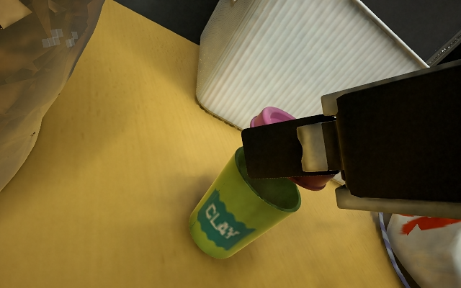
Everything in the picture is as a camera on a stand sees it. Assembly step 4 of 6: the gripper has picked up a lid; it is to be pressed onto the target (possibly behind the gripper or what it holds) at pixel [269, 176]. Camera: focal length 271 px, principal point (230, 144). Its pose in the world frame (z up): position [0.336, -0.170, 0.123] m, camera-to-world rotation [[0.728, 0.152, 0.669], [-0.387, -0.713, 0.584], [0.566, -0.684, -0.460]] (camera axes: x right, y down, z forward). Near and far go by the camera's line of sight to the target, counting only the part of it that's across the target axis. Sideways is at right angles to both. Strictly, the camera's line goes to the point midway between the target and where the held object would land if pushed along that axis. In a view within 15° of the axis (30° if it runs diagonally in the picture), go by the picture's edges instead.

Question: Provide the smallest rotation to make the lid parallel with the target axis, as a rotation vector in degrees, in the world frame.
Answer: [-1, 0, 0]

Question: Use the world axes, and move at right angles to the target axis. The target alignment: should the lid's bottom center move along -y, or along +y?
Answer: -y

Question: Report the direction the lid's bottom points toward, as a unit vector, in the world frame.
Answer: [0.00, 0.02, -1.00]

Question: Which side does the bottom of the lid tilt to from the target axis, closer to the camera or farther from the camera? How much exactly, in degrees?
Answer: farther, 1°

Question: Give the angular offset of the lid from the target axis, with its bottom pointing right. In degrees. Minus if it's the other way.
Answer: -1

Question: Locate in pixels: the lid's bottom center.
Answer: (288, 151)

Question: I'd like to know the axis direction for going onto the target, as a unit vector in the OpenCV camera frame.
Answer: [-0.57, 0.68, 0.46]

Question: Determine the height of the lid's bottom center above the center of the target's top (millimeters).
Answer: 17.5 mm

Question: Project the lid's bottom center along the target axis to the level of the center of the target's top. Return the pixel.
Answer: (266, 173)

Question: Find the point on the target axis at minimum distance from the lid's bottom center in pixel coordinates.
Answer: (291, 154)
